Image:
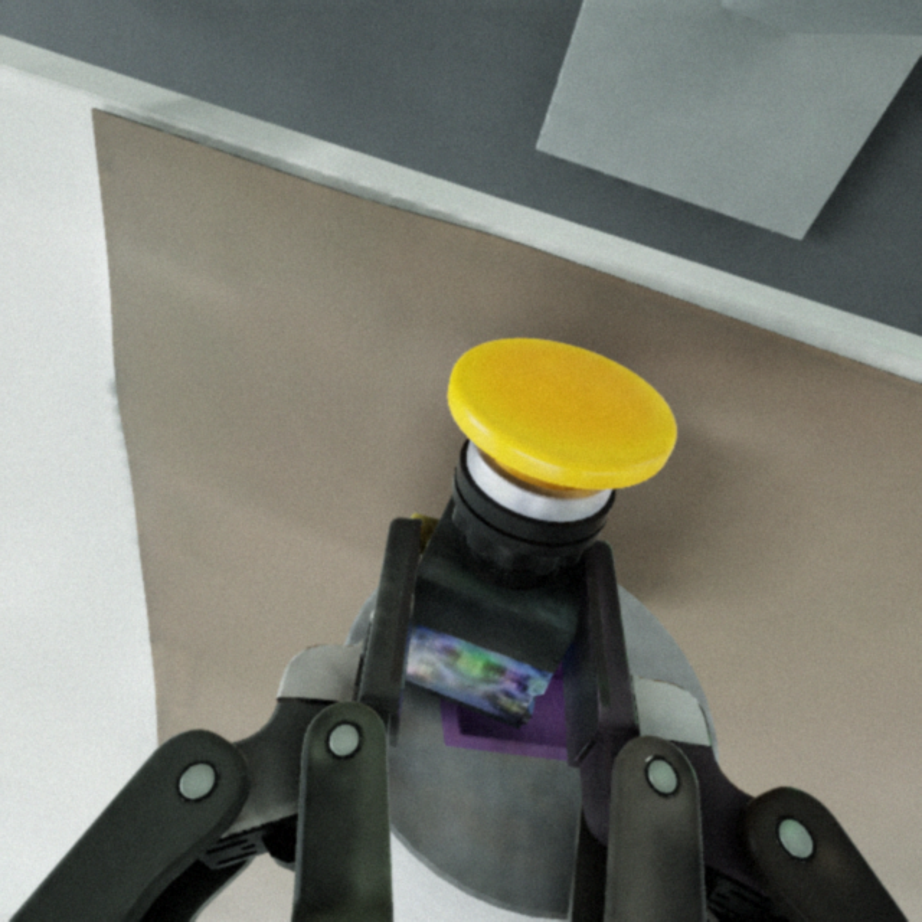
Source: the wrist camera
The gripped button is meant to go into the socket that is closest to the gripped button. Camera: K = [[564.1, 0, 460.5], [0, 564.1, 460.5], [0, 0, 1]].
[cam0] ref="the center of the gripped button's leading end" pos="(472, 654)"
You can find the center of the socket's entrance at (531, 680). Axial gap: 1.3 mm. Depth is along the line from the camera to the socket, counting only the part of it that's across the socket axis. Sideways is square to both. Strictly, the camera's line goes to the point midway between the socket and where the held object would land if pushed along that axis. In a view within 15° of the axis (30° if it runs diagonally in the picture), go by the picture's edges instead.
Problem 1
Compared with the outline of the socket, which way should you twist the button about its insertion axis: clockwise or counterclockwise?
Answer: Twist it counterclockwise.
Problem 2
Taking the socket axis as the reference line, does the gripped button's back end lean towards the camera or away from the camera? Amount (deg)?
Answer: 0 deg
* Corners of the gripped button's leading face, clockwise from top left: (425, 589), (549, 634), (529, 734), (385, 677)
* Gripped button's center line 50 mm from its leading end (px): (524, 509)
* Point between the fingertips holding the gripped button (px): (495, 551)
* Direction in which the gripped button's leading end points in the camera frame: [-0.18, 0.77, 0.61]
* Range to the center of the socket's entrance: 14.9 cm
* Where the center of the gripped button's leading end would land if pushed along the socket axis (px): (471, 657)
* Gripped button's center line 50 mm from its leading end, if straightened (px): (525, 509)
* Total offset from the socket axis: 15.5 mm
